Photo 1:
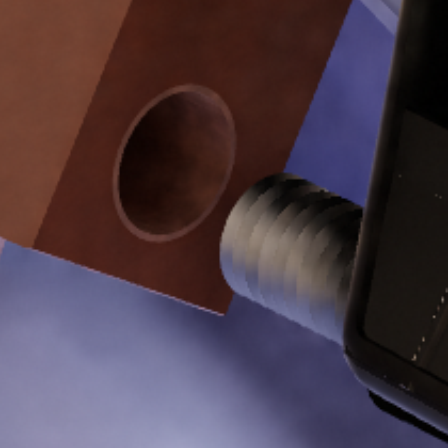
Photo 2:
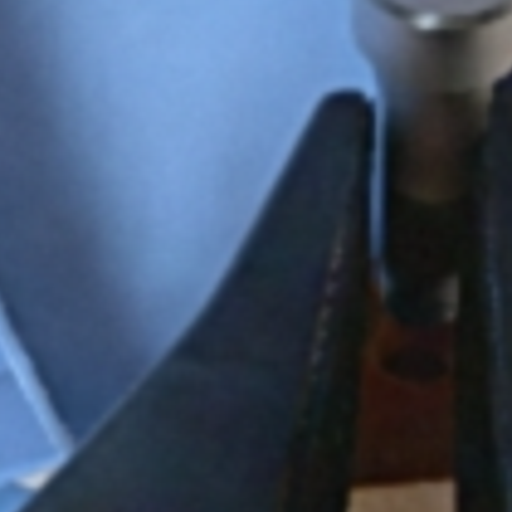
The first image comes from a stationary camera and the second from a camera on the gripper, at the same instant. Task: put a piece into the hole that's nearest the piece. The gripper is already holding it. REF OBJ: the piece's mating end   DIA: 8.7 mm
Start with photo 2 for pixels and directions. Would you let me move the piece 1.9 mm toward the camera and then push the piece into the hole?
Yes. It's already straight, so go ahead.
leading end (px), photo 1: [262, 232]
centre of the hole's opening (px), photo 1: [174, 163]
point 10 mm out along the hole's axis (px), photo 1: [275, 207]
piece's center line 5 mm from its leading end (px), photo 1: [313, 256]
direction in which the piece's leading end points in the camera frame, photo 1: [-0.65, -0.31, 0.69]
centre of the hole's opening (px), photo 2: [416, 344]
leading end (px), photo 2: [421, 296]
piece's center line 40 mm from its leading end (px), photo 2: [437, 83]
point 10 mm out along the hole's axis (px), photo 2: [419, 311]
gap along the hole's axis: 10.2 mm
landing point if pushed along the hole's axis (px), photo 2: [418, 330]
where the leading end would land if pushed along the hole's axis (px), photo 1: [160, 187]
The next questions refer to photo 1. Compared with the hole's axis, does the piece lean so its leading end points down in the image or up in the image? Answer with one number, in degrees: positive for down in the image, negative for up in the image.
-2
